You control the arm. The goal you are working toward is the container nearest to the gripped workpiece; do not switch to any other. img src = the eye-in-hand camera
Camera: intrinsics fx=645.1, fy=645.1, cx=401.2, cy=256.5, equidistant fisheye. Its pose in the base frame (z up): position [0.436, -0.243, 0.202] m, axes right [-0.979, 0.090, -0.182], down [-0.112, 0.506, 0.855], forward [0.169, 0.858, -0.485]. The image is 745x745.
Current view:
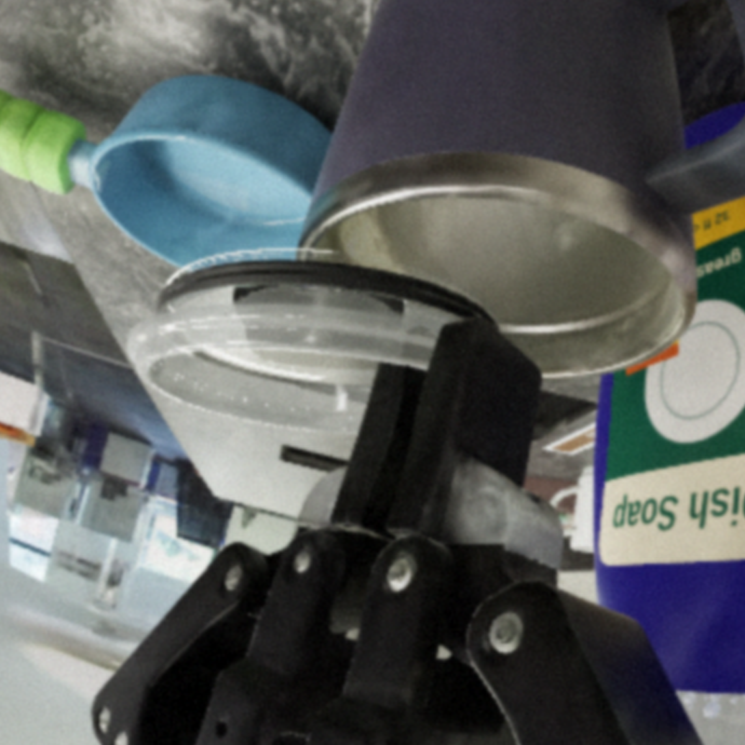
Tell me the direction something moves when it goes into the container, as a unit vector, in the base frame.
[0.00, 0.00, -1.00]
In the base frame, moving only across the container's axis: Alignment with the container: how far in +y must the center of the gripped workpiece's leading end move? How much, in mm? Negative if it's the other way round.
-4.4
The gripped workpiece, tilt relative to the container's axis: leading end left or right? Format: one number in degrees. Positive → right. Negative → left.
-8
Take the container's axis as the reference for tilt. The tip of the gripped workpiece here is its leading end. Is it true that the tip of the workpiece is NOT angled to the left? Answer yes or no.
no
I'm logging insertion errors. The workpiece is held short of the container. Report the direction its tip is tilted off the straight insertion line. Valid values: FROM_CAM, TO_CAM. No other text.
TO_CAM
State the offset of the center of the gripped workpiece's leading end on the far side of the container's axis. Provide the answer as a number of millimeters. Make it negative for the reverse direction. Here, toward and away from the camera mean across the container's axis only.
10.3
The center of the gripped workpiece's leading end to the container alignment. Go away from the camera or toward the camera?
toward
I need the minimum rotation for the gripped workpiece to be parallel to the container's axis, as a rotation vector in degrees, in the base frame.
[5, 7, 0]
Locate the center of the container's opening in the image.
(492, 310)
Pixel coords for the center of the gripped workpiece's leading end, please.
(328, 321)
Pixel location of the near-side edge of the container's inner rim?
(540, 207)
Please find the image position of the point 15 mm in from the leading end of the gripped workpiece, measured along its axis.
(322, 384)
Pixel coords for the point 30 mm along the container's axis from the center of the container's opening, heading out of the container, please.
(473, 441)
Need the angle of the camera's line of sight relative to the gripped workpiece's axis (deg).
71°
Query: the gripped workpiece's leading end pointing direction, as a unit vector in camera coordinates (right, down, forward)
[0.05, -0.90, 0.43]
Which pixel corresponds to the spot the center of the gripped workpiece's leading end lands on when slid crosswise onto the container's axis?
(489, 335)
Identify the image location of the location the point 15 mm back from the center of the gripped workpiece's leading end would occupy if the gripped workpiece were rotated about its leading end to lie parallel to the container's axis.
(313, 381)
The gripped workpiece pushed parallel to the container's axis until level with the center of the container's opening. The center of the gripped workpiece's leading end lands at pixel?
(334, 299)
